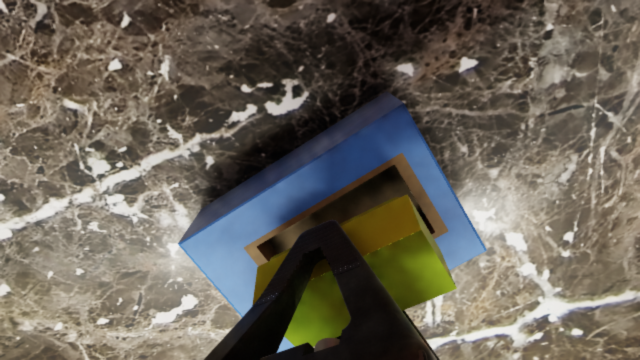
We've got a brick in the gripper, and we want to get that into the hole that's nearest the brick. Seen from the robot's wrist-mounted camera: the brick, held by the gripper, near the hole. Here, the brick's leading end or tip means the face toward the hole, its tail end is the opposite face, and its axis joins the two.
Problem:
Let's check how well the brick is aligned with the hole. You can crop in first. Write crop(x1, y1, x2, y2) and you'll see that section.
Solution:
crop(160, 0, 520, 360)
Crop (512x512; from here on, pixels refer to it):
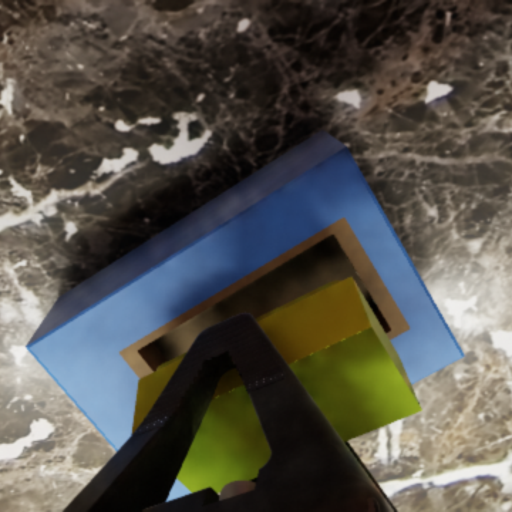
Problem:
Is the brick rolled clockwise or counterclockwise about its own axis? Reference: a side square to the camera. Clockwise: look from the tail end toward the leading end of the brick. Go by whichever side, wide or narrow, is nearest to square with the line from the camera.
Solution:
counterclockwise
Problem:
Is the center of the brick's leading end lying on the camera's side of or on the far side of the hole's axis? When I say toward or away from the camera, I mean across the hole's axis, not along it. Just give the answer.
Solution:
camera's side
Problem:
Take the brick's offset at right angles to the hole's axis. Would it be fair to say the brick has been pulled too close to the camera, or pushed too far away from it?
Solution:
pulled
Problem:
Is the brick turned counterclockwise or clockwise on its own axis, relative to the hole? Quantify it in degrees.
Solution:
clockwise, 1°
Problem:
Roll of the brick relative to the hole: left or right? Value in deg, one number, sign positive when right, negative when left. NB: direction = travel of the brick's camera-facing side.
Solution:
1
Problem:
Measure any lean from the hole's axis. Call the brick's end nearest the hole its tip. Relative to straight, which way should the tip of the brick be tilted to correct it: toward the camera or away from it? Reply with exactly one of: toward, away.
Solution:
away
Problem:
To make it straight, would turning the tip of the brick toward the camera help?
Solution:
No
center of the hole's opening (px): (263, 340)
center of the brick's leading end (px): (266, 355)
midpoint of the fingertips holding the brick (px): (261, 369)
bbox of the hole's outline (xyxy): [136, 233, 392, 434]
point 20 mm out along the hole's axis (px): (269, 376)
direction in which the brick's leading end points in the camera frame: [-0.04, -0.55, 0.84]
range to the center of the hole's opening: 17.0 cm
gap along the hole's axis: 14.1 mm
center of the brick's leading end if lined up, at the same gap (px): (267, 365)
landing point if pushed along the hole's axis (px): (262, 331)
